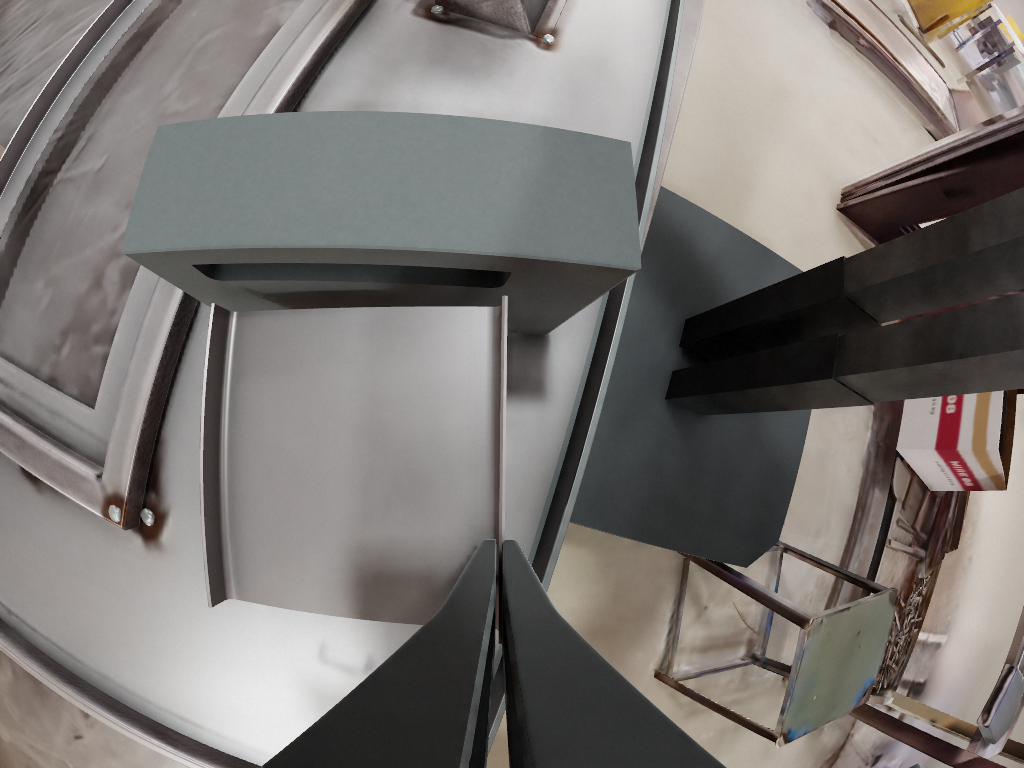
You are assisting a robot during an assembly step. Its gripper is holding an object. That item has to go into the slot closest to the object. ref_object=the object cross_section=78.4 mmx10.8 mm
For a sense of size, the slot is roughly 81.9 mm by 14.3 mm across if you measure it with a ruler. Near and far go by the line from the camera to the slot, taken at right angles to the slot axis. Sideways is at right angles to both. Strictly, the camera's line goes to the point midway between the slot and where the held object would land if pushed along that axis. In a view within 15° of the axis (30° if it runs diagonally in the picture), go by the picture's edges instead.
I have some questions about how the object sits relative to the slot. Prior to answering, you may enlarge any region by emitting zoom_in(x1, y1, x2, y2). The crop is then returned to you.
zoom_in(30, 188, 610, 768)
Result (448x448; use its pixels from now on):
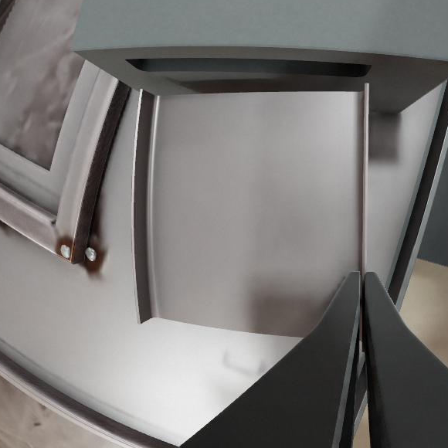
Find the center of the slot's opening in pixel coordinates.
(244, 65)
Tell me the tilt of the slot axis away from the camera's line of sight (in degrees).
72 degrees
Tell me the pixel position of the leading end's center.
(246, 88)
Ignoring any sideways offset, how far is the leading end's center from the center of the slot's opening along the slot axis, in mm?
8 mm
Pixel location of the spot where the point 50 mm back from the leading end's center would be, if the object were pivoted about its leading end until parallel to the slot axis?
(241, 246)
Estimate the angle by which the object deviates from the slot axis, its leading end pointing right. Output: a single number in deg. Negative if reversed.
0
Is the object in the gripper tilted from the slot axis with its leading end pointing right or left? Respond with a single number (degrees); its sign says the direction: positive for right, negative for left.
0
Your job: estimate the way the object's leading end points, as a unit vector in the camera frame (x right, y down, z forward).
[0.01, -0.99, 0.11]
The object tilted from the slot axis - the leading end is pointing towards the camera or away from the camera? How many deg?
Away, 1 degree
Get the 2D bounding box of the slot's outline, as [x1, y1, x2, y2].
[124, 59, 372, 77]
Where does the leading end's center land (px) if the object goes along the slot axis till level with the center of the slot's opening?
(248, 66)
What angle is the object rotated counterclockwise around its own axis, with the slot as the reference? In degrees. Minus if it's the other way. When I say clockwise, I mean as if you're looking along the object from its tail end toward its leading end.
10
